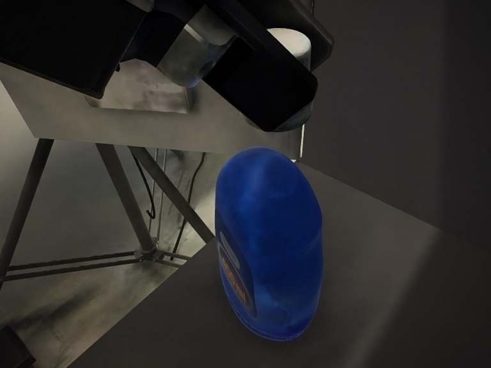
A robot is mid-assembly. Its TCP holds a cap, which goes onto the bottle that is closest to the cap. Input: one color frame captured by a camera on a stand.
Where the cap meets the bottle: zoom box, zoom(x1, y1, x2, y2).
zoom(130, 10, 350, 230)
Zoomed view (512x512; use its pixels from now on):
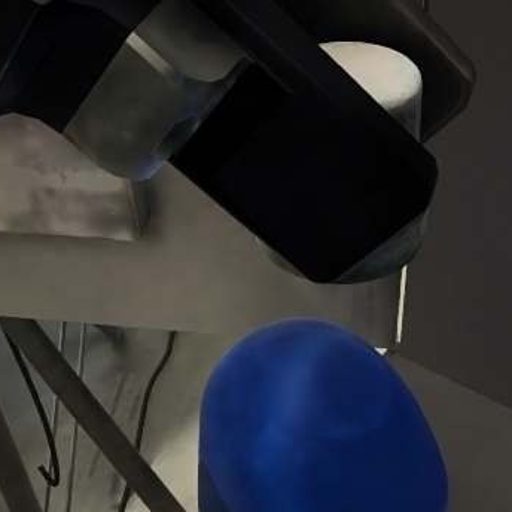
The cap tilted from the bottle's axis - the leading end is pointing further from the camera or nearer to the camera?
Further
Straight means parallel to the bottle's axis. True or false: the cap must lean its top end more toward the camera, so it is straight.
False
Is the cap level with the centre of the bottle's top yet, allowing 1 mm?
No
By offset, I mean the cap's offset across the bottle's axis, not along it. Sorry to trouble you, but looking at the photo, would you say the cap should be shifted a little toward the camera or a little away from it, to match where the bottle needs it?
away
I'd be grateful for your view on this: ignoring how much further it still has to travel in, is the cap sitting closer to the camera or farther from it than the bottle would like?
closer
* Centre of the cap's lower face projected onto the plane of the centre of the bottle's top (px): (337, 362)
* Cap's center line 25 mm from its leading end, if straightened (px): (342, 68)
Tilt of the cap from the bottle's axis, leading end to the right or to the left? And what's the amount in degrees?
Left, 1°
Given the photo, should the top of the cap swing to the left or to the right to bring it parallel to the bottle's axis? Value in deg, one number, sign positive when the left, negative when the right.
1
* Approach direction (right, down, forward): [0.05, 0.70, 0.71]
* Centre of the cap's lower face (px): (339, 231)
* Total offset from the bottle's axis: 5.3 mm
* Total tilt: 3°
